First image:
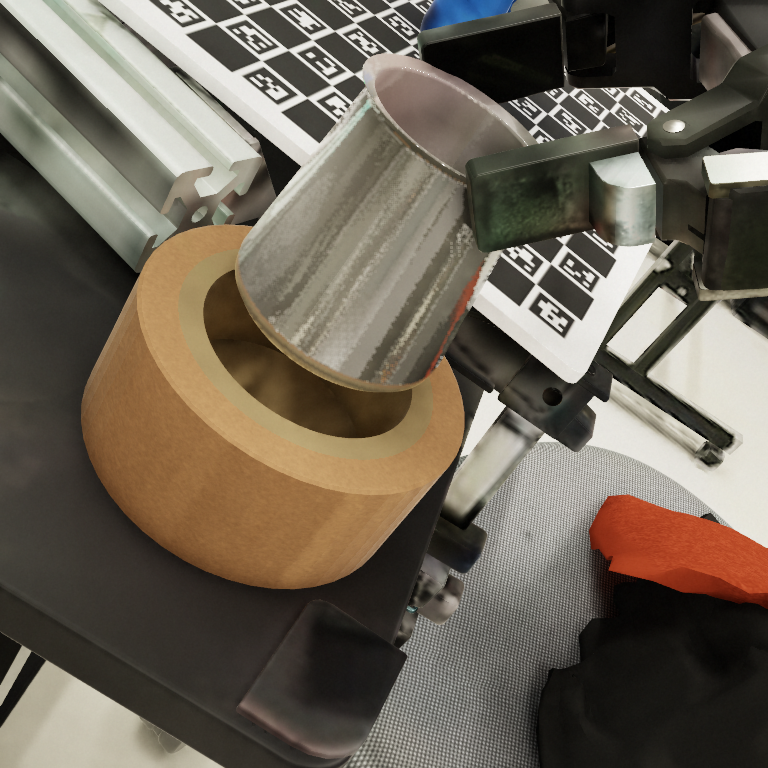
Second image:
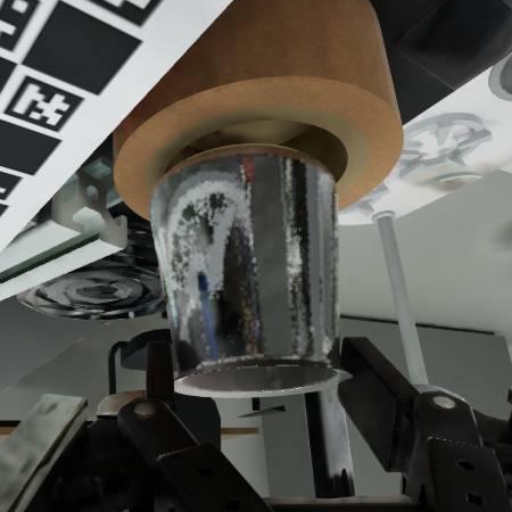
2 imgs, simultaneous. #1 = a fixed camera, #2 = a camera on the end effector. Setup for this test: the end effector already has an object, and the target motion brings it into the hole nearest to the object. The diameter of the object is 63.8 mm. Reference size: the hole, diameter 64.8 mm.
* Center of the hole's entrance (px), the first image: (312, 347)
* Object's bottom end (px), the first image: (331, 318)
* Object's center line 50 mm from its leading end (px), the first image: (423, 178)
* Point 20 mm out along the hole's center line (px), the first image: (345, 296)
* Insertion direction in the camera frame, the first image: [-0.49, 0.65, 0.58]
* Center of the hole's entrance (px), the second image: (253, 177)
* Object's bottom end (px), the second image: (239, 189)
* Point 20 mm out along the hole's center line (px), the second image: (259, 227)
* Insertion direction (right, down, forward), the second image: [-0.04, -0.94, 0.33]
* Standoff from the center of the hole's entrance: 7 mm
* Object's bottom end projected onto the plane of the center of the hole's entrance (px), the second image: (237, 172)
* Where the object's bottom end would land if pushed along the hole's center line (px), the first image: (320, 335)
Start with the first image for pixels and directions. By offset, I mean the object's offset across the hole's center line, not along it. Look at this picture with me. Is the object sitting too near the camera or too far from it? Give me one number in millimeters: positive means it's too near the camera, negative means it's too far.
-7 mm
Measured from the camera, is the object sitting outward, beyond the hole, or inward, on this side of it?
Outward
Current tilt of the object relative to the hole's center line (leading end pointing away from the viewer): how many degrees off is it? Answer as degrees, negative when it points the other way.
-1
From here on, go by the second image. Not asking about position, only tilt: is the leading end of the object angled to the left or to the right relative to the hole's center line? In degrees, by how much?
Right, 1°
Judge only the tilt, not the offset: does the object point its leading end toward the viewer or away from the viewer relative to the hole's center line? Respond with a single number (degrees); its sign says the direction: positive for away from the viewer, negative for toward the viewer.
1
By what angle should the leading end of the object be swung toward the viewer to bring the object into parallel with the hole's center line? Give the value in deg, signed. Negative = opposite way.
1
